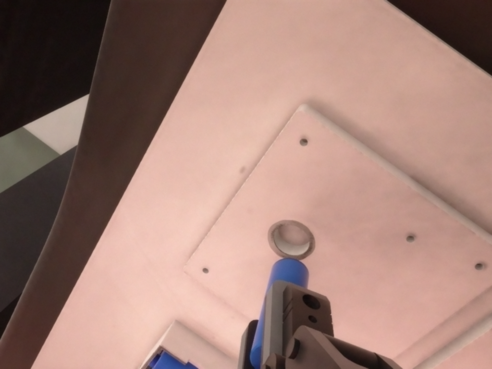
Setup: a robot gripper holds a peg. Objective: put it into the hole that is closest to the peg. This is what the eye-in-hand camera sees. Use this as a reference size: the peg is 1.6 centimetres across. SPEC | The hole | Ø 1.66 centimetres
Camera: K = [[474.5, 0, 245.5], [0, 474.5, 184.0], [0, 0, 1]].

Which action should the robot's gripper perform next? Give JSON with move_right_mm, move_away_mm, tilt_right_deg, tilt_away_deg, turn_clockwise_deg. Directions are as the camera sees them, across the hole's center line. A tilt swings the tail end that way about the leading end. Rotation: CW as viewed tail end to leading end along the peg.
{"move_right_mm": -4.4, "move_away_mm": 1.1, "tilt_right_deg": -5, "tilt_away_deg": 4, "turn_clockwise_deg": 0}
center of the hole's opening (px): (291, 240)
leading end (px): (290, 273)
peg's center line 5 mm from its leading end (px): (288, 280)
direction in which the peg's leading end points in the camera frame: [0.19, -0.42, 0.89]
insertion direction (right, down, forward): [0.29, -0.44, 0.85]
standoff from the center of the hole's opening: 23.7 mm
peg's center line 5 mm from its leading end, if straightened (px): (287, 280)
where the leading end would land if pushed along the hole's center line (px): (301, 242)
